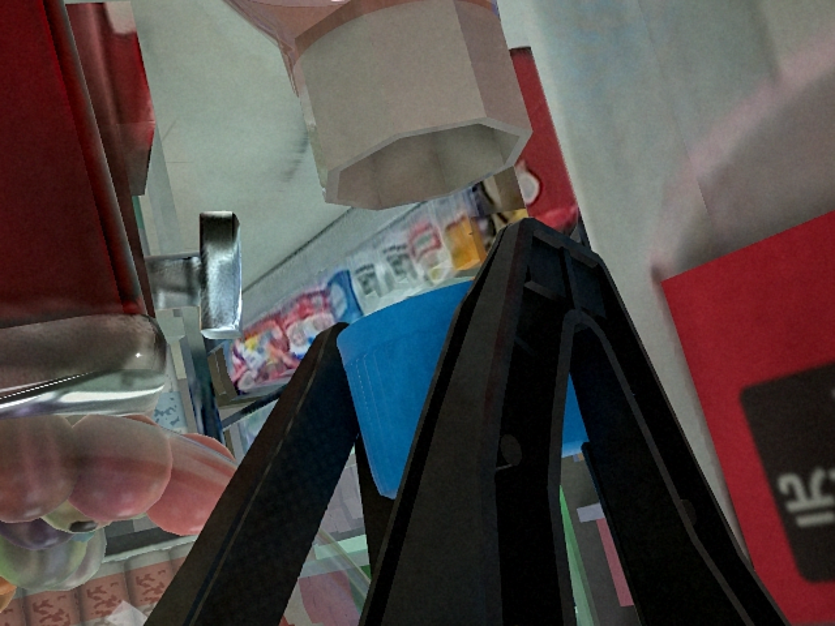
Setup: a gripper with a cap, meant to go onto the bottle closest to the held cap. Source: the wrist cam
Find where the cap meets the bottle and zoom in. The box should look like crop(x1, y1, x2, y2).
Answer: crop(190, 0, 660, 470)
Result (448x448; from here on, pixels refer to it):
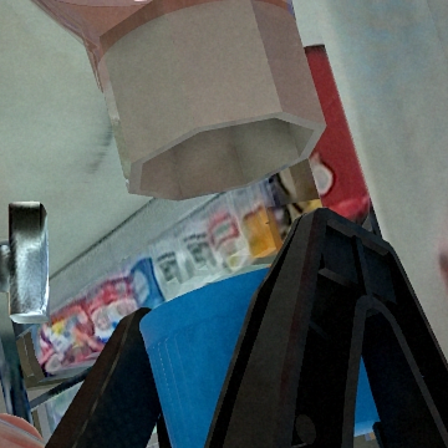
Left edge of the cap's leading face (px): (140,328)
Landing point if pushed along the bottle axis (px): (228,180)
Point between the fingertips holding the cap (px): (258,296)
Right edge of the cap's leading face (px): (380,265)
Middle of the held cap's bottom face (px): (259,297)
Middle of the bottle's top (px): (225,160)
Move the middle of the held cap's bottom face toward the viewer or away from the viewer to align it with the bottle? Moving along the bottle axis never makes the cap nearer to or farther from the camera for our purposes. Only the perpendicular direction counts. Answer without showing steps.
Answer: Toward
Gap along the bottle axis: 16 mm
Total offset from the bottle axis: 8 mm
